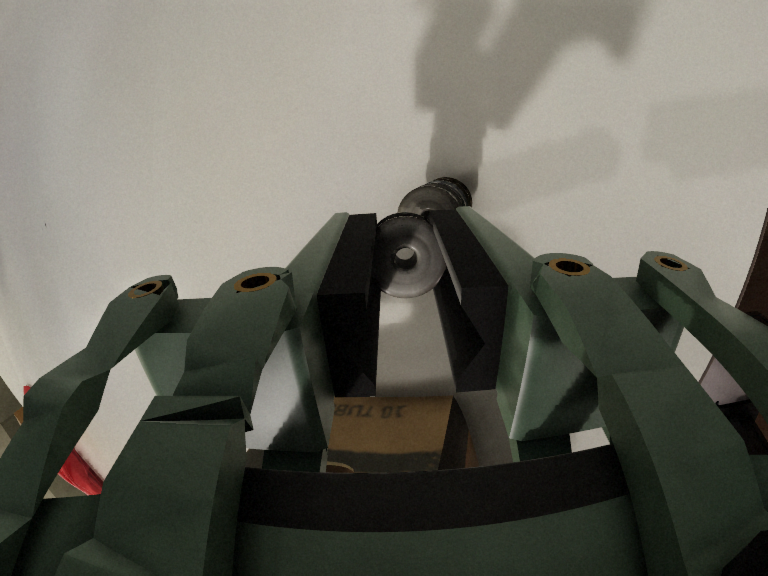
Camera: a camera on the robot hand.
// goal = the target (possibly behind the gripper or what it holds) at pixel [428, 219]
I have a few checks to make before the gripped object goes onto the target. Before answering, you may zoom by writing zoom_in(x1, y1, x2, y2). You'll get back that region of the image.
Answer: zoom_in(360, 150, 520, 310)
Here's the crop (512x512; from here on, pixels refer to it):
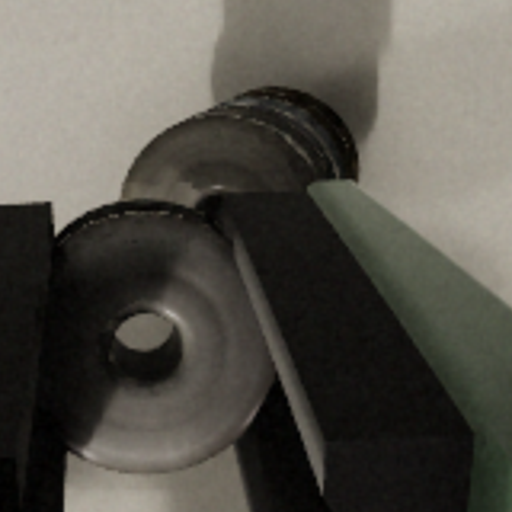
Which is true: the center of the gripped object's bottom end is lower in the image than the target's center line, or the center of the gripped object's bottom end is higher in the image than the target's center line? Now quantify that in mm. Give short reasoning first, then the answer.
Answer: Leading end at (142, 318), target at (219, 221)
Gap along the axis ≈ 18.4 mm
Pushed straight on, it lands at (185, 272)
Its miss has a component of 53.1 px down in the image
Scale that way ≈ 9.34 px/mm
Offset = 53.1 / 9.34 = 5.7 mm
So: 5.7 mm lower
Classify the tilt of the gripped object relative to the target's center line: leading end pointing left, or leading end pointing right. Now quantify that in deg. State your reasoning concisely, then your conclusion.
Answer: Leading end at (142, 318)
10 mm back along its center line: (146, 343)
If it were straight, that would be at (113, 351)
The difference has a component of 31.9 px right
At about 11.81 px/mm, that's 31.9 / 11.81 = 2.7 mm
Its back end leans asin(2.7 / 10) = 16° that way, so its leading end points left
So: 16 deg left
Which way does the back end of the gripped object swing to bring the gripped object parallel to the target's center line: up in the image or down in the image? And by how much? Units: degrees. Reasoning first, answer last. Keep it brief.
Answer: Leading end at (142, 318)
10 mm back along its center line: (146, 343)
If it were straight, that would be at (113, 351)
The difference has a component of 9.1 px up in the image
At about 11.58 px/mm, that's 9.1 / 11.58 = 0.8 mm
Its back end leans asin(0.8 / 10) = 5° that way, so its leading end points down in the image
So: 5 deg down
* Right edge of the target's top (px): (326, 230)
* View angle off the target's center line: 15 deg
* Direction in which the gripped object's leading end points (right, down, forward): [0.03, -0.31, 0.95]
